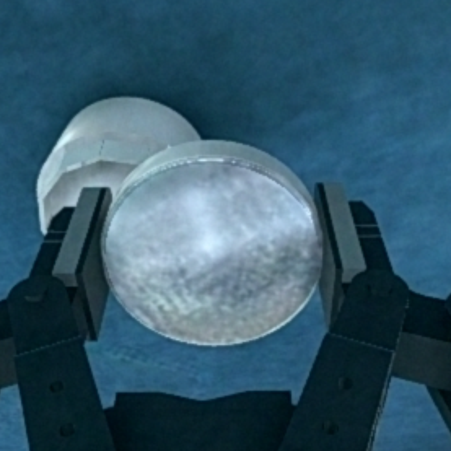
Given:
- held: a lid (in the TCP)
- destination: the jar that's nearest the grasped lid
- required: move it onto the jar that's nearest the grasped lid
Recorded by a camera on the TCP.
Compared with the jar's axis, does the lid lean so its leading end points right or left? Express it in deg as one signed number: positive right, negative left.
2

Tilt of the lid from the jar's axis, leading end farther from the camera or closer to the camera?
farther

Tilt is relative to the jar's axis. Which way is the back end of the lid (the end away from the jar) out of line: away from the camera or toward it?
Toward it

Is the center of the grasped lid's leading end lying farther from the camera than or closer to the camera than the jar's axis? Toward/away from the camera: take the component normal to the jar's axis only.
closer

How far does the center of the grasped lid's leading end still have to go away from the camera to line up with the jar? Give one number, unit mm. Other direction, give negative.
16.2
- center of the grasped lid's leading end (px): (213, 237)
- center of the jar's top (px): (120, 223)
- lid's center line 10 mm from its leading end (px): (212, 257)
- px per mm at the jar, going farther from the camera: 2.4
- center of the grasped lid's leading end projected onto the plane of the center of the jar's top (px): (215, 194)
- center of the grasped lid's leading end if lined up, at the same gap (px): (111, 266)
